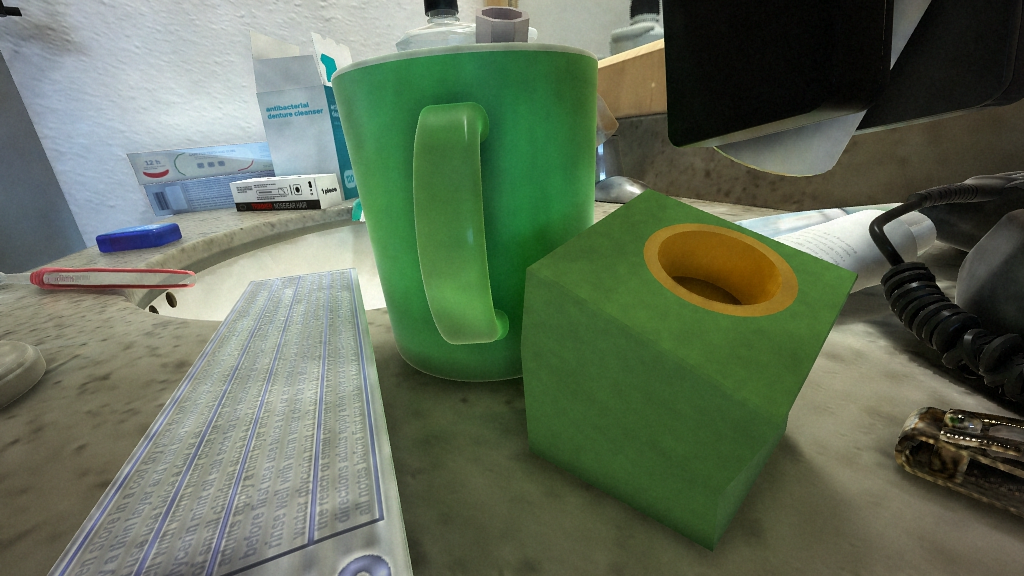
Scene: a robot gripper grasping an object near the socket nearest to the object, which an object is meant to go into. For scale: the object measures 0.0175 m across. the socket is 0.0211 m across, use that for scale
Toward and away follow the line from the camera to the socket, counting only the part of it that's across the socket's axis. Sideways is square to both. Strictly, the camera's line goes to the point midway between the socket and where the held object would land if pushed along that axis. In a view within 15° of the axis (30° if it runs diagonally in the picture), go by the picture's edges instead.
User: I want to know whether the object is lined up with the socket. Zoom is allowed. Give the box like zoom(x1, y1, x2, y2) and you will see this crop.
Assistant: zoom(570, 60, 900, 390)
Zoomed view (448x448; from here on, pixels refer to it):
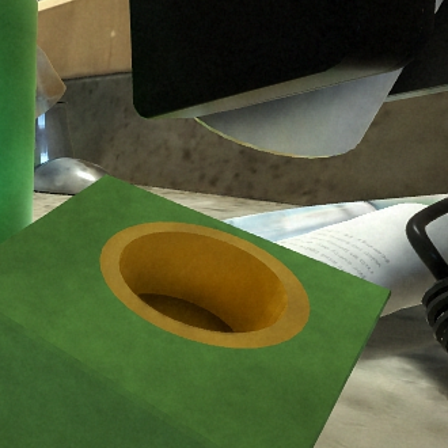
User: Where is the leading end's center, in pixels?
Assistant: [263, 115]
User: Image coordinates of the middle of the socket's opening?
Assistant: [200, 276]
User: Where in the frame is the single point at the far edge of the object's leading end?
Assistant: [277, 87]
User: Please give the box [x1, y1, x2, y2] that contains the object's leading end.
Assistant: [177, 78, 357, 161]
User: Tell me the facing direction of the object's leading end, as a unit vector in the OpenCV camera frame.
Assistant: [-0.08, 0.70, 0.71]
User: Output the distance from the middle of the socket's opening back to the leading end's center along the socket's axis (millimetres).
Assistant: 23 mm
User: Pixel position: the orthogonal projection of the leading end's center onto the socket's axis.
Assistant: [279, 107]
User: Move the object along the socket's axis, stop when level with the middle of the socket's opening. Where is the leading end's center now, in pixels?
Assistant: [186, 286]
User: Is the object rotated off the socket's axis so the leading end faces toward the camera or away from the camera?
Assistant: Away
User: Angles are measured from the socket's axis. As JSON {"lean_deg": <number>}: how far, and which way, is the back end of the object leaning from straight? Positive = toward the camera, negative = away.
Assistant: {"lean_deg": 1.6}
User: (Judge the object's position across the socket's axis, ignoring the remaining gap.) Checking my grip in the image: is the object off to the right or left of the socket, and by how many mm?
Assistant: Left, 1 mm
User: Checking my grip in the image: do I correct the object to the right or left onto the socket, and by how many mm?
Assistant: Right, 1 mm
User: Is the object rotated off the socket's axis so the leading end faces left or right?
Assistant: Left
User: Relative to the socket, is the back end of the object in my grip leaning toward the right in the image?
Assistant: Yes
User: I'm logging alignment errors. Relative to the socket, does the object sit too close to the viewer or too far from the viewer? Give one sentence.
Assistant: It sits too close to the viewer.
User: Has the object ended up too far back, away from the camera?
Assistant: No
